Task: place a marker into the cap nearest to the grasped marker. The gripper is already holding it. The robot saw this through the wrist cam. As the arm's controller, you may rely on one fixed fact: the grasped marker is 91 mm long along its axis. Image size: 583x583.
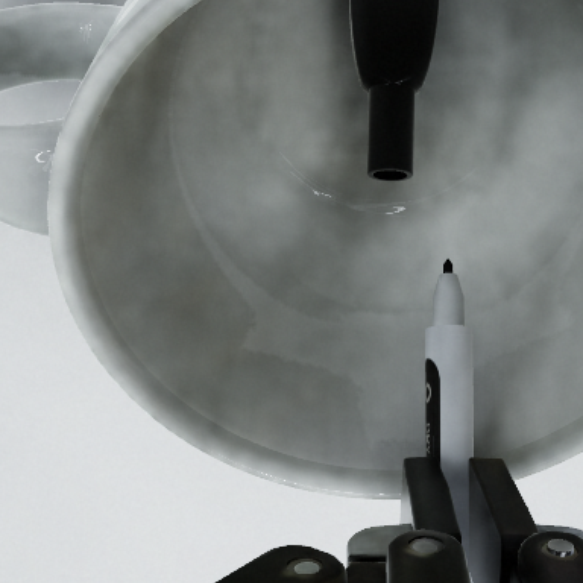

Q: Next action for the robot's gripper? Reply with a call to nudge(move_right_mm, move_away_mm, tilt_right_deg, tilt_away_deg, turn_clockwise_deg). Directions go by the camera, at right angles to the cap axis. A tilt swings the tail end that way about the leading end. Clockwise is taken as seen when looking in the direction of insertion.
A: nudge(-12.9, 0.3, -1, 7, 0)
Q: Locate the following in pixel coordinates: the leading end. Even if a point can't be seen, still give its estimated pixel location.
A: (448, 257)
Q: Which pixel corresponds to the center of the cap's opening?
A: (390, 175)
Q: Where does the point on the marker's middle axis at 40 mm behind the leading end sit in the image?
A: (449, 442)
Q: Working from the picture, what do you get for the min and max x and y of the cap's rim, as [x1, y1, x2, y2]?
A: [373, 170, 407, 180]
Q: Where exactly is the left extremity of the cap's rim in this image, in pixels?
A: (373, 175)
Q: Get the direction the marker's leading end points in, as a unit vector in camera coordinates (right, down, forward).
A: [0.00, -0.99, 0.14]
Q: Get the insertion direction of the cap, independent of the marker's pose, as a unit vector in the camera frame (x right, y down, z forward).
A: [0.02, -1.00, 0.02]
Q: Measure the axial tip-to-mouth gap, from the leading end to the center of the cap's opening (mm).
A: 18 mm
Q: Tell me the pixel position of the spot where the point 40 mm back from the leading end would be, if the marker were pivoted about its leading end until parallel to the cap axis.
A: (444, 442)
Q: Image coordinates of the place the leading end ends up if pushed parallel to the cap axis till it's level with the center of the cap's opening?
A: (449, 175)
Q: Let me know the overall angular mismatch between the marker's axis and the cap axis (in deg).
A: 7°
